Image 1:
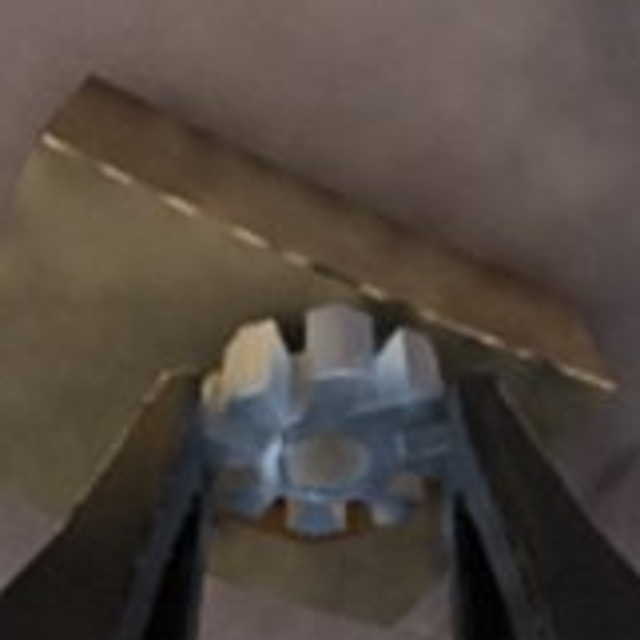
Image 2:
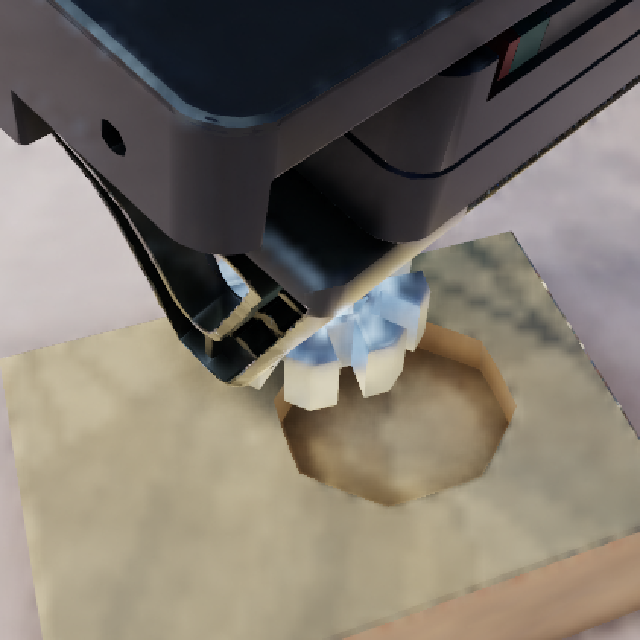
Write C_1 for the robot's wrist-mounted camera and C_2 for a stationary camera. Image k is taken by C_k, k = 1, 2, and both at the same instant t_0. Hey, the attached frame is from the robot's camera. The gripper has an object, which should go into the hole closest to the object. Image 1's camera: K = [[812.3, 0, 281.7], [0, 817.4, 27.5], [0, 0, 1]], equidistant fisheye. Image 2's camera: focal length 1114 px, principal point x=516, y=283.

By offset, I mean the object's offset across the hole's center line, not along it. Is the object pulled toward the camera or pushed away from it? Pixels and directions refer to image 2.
pushed

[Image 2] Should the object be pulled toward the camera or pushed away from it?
pulled

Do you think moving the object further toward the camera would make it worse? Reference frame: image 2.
No

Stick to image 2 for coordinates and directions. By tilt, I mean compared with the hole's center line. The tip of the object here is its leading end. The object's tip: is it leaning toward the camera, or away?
away

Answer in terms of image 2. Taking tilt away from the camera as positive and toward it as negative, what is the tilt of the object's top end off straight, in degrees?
-4.6°

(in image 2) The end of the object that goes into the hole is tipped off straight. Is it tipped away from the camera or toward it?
away

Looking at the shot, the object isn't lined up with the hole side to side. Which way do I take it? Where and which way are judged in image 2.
Right

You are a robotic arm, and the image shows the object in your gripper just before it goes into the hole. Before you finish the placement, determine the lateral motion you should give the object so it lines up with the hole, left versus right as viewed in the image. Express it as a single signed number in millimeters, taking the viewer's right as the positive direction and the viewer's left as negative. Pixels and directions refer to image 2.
+11 mm

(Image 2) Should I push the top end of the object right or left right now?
Left

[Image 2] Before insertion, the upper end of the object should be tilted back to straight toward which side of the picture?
Left
